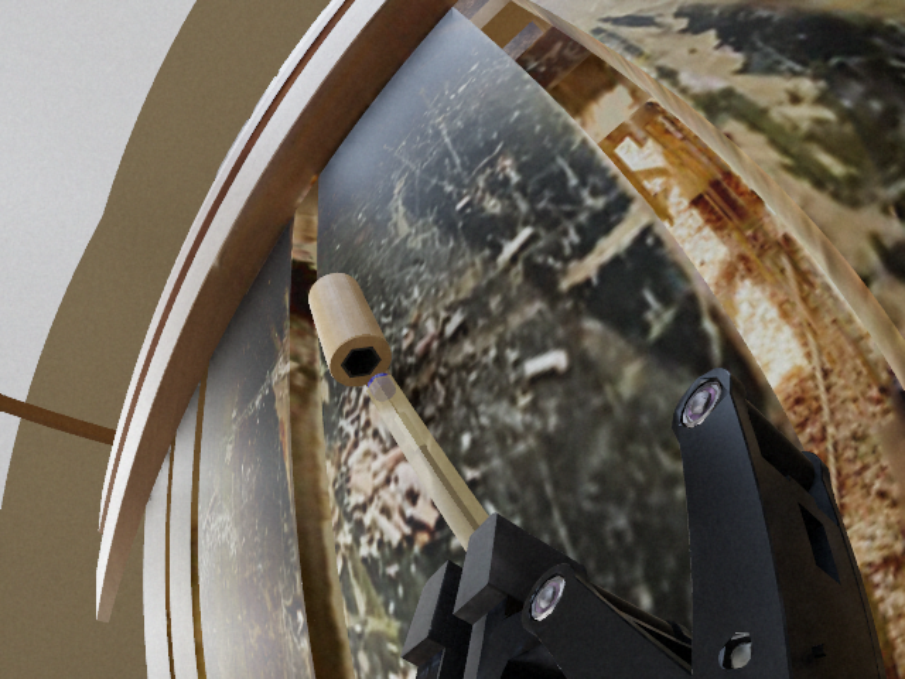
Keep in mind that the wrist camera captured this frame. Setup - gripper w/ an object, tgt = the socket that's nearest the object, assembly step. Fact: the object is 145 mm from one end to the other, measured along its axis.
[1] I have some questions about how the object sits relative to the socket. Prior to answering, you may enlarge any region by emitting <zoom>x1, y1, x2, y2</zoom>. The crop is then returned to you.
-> <zoom>240, 260, 510, 530</zoom>
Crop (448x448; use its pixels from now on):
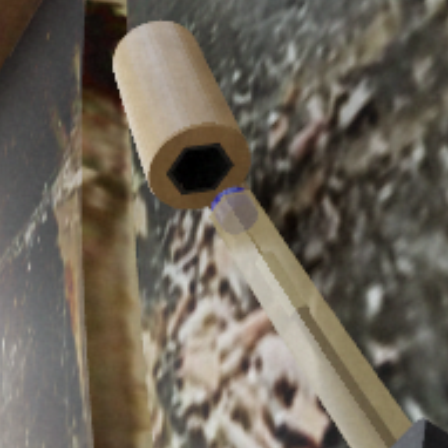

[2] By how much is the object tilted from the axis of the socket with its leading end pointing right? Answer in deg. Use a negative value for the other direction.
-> -6

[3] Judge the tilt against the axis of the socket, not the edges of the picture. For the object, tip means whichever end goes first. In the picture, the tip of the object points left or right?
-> left

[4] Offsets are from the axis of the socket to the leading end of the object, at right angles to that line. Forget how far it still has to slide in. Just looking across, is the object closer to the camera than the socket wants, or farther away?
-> closer

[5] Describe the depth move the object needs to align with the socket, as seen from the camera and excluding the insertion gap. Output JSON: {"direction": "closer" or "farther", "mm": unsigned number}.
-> {"direction": "farther", "mm": 6.1}

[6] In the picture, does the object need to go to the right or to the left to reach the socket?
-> It needs to go to the left.

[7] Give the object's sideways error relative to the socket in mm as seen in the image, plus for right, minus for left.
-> +2.1 mm

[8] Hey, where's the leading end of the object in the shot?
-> (229, 201)

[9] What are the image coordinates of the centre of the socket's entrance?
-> (200, 169)

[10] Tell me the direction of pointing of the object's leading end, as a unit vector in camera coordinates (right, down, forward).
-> [-0.50, -0.57, 0.66]

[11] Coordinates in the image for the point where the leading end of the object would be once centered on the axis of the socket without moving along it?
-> (227, 234)

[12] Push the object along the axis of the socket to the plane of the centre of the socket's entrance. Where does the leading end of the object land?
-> (201, 137)
